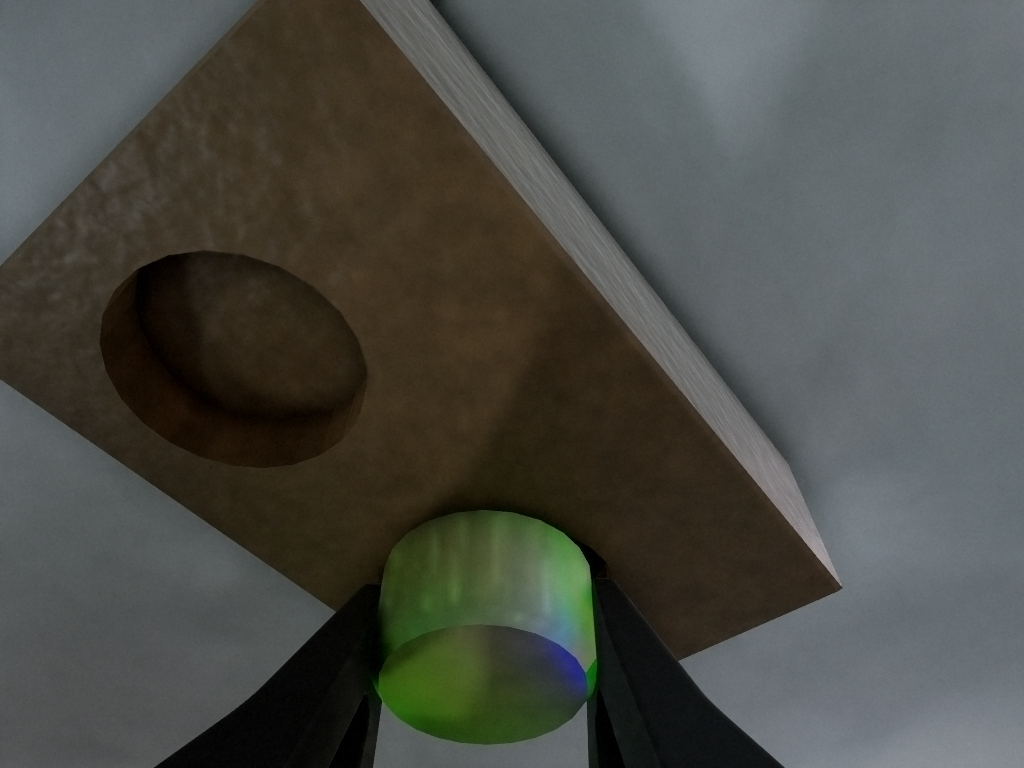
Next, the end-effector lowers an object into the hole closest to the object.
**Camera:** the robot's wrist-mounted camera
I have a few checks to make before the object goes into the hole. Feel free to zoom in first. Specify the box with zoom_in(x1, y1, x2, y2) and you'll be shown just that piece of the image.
zoom_in(200, 280, 650, 730)
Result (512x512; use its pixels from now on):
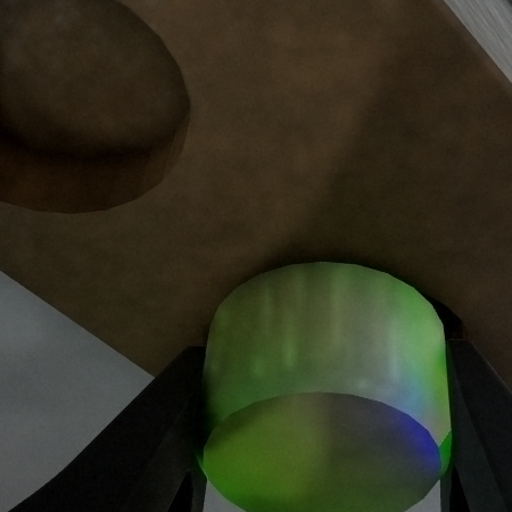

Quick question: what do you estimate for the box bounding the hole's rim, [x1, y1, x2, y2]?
[239, 279, 474, 433]

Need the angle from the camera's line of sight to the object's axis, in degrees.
51 degrees

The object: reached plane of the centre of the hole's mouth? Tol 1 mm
Yes

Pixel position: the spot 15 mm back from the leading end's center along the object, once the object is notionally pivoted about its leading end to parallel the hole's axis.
(324, 448)

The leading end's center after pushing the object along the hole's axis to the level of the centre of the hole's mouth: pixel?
(327, 341)

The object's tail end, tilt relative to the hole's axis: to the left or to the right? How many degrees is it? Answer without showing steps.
Left, 1 degree

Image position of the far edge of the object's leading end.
(327, 416)

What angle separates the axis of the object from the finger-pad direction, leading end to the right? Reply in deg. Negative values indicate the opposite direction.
-1

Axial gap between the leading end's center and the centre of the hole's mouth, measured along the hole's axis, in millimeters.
0.7 mm

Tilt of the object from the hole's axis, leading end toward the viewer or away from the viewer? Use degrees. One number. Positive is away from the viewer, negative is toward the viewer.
-1

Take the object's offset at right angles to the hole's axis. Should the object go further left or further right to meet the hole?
right

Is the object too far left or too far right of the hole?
left

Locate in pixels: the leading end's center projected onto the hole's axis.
(357, 366)

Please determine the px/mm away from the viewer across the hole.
4.9

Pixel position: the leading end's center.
(327, 345)

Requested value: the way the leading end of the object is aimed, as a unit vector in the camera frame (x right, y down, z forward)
[0.01, -0.59, 0.81]

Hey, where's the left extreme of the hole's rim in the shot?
(239, 361)

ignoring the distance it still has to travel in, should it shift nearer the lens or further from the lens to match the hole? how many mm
further from the lens, 4.2 mm

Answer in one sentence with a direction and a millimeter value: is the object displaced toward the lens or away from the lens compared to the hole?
It is displaced 4.2 mm toward the lens.

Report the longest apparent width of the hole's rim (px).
235 px

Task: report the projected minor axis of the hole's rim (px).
154 px
